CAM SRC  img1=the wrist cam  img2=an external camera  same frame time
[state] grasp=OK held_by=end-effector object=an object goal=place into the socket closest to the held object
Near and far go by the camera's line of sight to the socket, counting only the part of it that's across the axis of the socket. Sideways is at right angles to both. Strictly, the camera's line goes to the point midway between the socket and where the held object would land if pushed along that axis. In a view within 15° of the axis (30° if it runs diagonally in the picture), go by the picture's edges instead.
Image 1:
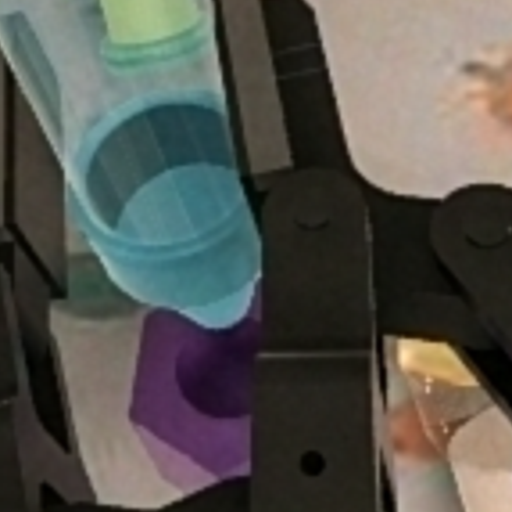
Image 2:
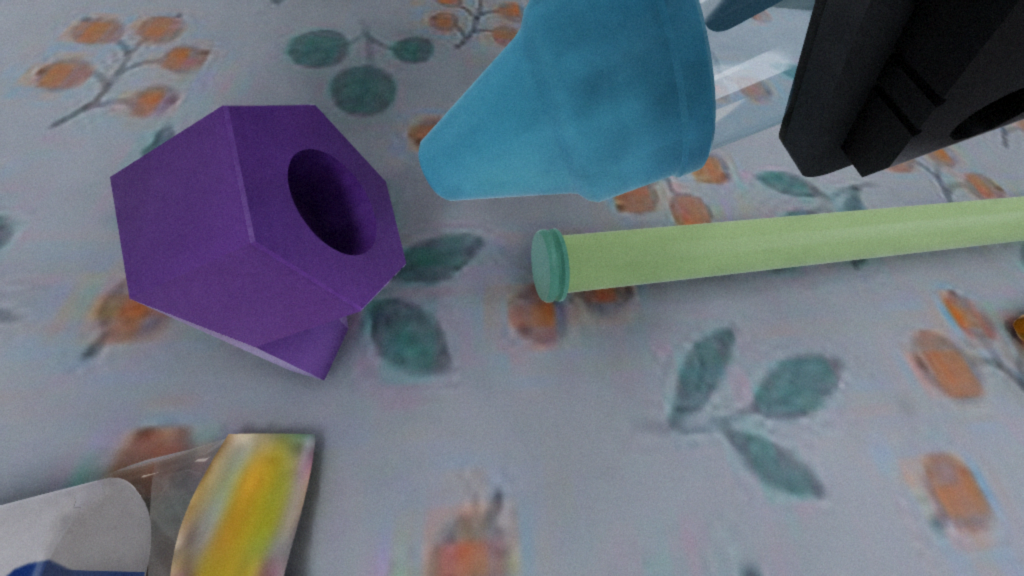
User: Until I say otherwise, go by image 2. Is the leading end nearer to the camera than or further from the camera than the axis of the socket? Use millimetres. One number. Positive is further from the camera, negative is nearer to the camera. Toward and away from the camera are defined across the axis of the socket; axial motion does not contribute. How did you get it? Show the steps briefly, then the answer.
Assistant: Image 2: leading end at (434, 172), socket at (338, 203)
Image 1: leading end at (220, 302), socket at (230, 365)
Let g be the gap along the axis, d the offset away from image 2's camera, and s the offset downward in image 2
s ≈ 2.1 mm
In image 2 it looks 17.4 mm out along the axis: 0.81 g + 0.58 d - 0.01 s = 17.4
In image 1 it looks 2.6 mm across the axis (right is positive): -0.56 d + 0.83 s = 2.6
Solving: g = 22.6 mm, d = -1.5 mm
=> -1.5
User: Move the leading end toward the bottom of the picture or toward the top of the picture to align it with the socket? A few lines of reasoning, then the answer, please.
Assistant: Leading end at (434, 172), socket at (338, 203)
Gap along the axis ≈ 22.5 mm
Pushed straight in, it lands at (339, 214)
Its miss has a component of 11.3 px toward the bottom of the picture
Scale that way ≈ 5.33 px/mm
Offset = 11.3 / 5.33 = 2.1 mm
=> Up
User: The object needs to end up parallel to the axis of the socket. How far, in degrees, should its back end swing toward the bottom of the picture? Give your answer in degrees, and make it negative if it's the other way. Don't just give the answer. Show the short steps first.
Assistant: Leading end at (434, 172)
50 mm back along its center line: (726, 36)
If it were straight, that would be at (727, 41)
The difference has a component of 5.8 px toward the top of the picture
At about 7.71 px/mm, that's 5.8 / 7.71 = 0.8 mm
Its back end leans asin(0.8 / 50) = 1° that way, so its leading end points toward the bottom of the picture
=> 1
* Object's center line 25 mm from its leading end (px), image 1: (190, 227)
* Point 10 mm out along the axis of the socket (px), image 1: (220, 340)
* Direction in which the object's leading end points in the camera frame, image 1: [0.26, 0.65, 0.71]
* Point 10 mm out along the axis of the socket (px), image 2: (377, 185)
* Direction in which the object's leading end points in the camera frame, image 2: [-0.91, 0.30, 0.29]
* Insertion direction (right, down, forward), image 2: [-0.91, 0.29, 0.28]
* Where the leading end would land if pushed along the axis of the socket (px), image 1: (242, 361)
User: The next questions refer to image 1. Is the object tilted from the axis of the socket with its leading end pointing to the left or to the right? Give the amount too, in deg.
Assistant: 1 degree right
